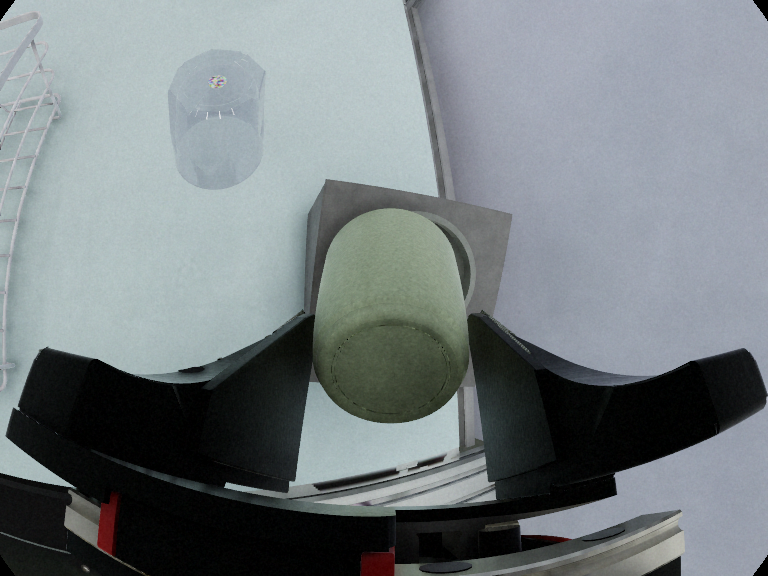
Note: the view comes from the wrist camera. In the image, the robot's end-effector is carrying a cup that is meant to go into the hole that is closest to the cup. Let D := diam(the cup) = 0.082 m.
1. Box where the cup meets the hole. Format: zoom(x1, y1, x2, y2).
zoom(220, 90, 590, 460)
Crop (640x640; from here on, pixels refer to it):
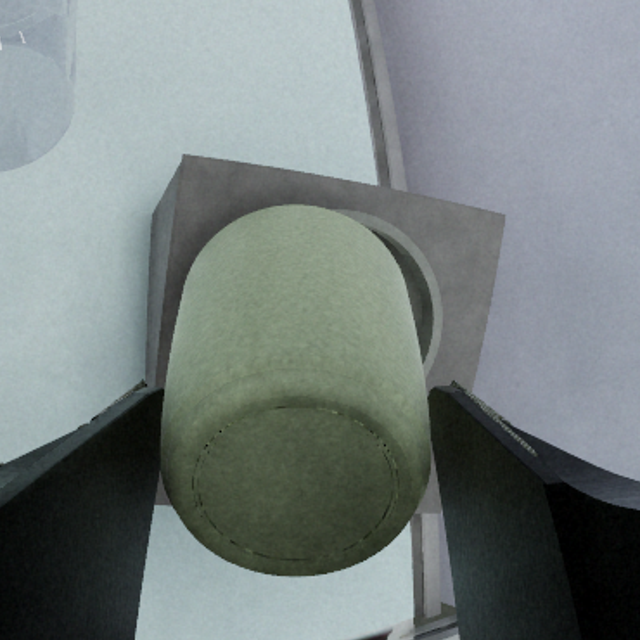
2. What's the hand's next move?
Tilt the cup's back end 12° right and 11° up in the image, pivoting on its leading end. Shift the cup 19.1 mm right and 6.8 mm down in the image. Then slide it straight in.
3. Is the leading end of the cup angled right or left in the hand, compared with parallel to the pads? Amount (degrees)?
0°
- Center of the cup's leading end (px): (295, 318)
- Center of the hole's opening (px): (336, 328)
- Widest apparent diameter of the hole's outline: 211 px
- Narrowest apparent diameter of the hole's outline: 198 px
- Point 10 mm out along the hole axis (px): (344, 333)
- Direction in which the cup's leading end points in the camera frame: [0.02, -0.42, 0.91]
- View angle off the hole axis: 20°
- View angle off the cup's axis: 22°
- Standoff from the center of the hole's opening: 11.9 mm
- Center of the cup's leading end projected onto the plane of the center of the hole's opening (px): (288, 312)
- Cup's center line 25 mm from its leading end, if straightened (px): (311, 332)
